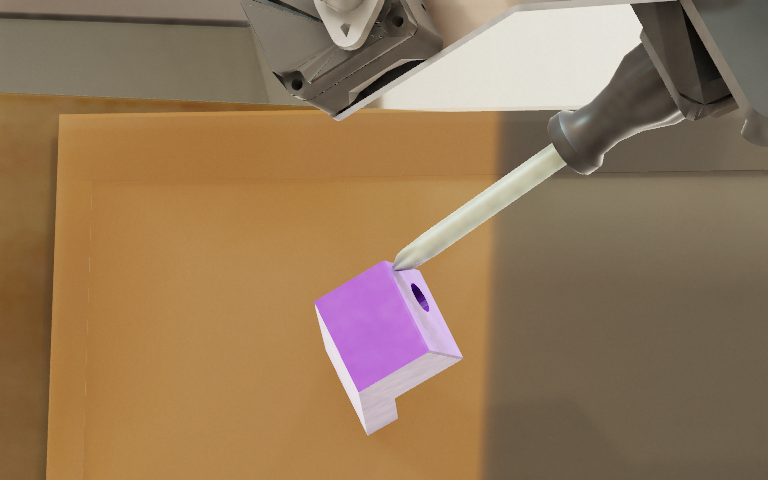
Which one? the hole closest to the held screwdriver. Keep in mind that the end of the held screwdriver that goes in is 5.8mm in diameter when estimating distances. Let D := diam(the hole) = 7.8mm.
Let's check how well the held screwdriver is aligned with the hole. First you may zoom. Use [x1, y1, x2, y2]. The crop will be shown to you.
[270, 150, 470, 350]
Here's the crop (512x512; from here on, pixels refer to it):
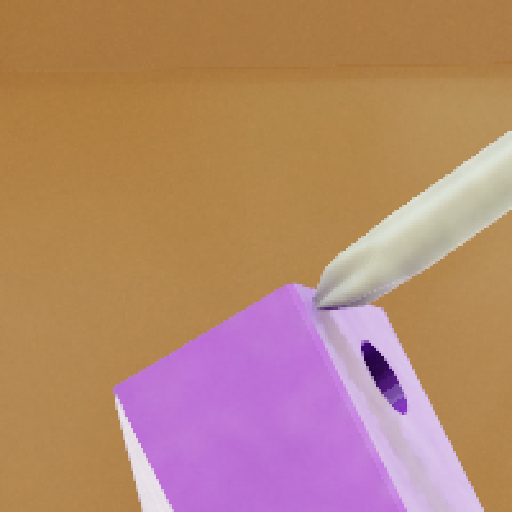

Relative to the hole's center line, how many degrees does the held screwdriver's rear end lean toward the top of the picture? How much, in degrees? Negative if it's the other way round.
4

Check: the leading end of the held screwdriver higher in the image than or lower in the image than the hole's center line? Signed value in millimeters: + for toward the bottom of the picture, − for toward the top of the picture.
-8.8

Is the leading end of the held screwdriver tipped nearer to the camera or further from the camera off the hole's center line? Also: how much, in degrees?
Further, 10°

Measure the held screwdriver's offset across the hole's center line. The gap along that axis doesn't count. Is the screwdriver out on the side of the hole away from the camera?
No
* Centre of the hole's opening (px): (384, 377)
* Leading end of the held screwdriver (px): (318, 304)
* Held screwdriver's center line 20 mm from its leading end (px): (484, 188)
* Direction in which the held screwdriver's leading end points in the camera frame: [-0.74, 0.52, 0.42]

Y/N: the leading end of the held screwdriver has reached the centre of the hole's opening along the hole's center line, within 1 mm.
Yes
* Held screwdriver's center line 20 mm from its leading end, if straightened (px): (503, 194)
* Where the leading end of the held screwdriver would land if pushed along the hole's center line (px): (316, 305)
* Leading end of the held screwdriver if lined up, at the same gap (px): (386, 376)
